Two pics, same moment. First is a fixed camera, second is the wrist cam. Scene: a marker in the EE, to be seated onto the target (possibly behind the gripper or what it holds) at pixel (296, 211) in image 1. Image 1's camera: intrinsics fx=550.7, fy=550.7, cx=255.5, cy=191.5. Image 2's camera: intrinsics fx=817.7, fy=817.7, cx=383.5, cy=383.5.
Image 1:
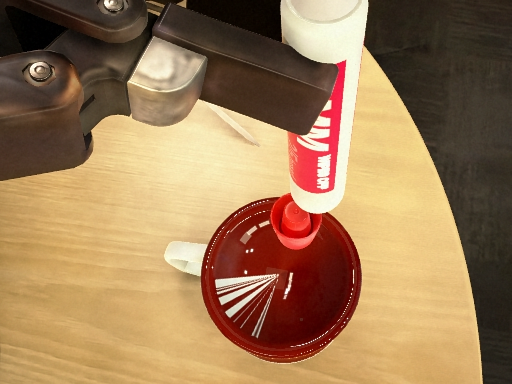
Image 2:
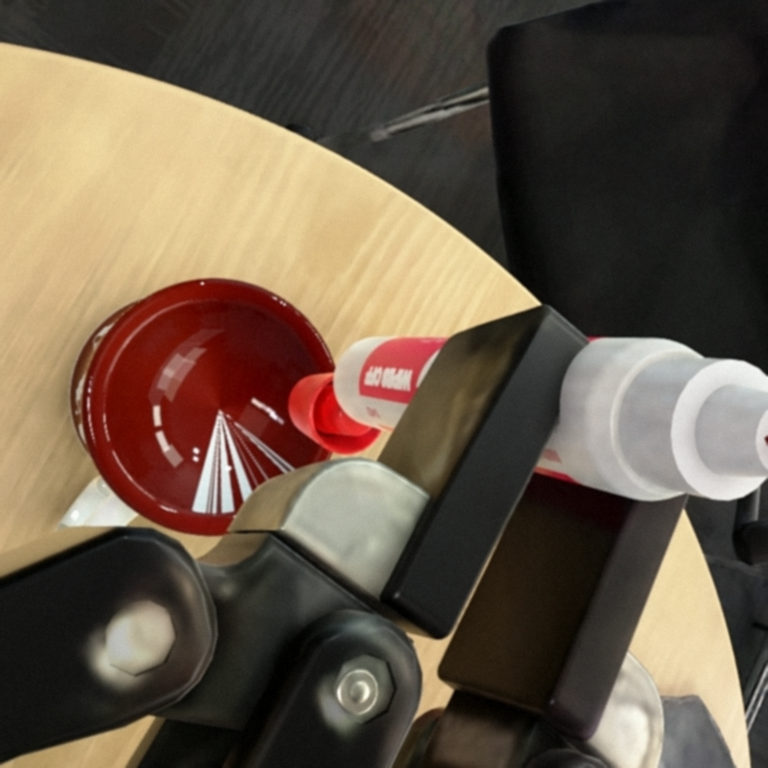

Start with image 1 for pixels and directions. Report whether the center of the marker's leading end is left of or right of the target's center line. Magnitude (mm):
Right, 6.6 mm
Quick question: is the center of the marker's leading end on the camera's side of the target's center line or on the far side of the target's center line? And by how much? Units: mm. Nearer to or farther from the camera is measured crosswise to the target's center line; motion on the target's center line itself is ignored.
Far side, 4.7 mm
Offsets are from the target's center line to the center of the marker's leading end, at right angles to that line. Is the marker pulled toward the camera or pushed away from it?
pushed
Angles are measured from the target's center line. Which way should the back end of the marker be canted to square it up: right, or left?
It should be canted right.
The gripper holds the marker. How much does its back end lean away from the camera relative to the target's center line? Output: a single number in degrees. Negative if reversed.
4
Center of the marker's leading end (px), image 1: (317, 189)
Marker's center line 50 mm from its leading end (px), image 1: (320, 111)
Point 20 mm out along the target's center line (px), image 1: (296, 193)
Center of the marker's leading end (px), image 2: (374, 381)
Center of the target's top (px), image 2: (358, 415)
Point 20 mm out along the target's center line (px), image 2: (395, 423)
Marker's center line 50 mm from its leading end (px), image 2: (483, 396)
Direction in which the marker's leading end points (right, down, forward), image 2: [-0.33, -0.05, 0.94]
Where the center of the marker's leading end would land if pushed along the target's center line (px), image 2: (352, 379)
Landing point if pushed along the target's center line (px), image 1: (315, 200)
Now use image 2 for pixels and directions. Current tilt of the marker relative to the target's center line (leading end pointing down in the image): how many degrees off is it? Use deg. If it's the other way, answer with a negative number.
-1
